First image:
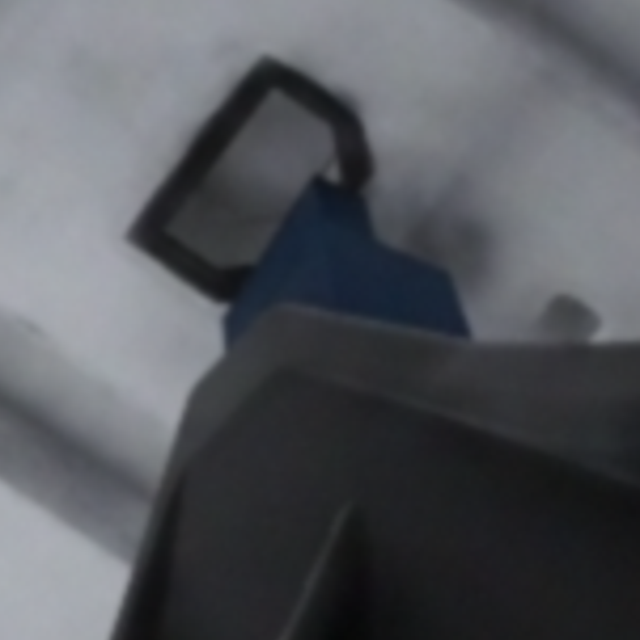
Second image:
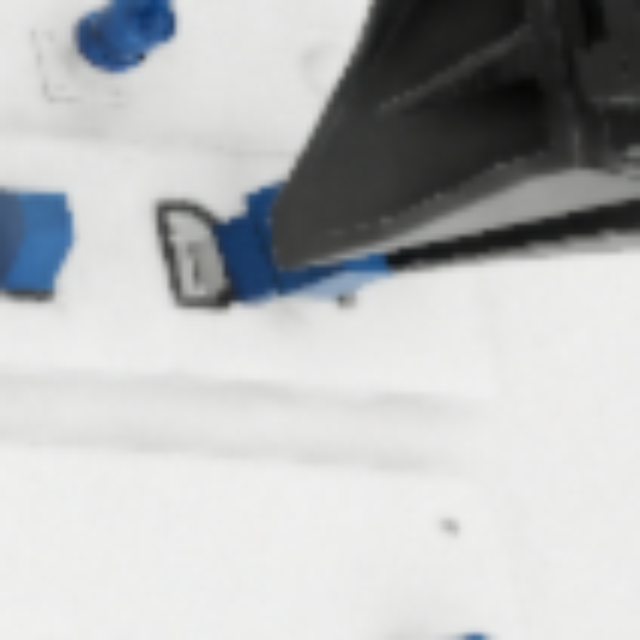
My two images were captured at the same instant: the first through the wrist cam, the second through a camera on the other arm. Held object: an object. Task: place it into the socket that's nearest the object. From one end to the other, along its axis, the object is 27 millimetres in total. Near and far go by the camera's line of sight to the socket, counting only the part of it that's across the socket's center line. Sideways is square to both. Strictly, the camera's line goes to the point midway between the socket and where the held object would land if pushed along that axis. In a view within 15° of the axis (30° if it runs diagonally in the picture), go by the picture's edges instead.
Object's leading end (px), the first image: (305, 265)
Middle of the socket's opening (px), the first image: (260, 192)
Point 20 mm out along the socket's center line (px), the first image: (220, 311)
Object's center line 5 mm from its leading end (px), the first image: (311, 298)
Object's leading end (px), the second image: (239, 267)
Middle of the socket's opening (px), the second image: (198, 255)
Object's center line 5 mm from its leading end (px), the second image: (259, 258)
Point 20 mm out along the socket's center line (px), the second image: (258, 224)
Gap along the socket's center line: 1.6 mm
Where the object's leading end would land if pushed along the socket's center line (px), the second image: (234, 269)
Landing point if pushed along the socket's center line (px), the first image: (308, 256)

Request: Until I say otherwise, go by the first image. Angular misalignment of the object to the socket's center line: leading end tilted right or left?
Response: Left

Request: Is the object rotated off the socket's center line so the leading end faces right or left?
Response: Left

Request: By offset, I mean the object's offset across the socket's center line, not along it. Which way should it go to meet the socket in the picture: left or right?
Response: Left

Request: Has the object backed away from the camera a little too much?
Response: Yes

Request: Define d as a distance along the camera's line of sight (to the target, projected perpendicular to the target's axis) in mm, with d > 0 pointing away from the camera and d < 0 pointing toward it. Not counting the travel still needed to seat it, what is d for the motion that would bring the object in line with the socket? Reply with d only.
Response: -4.7
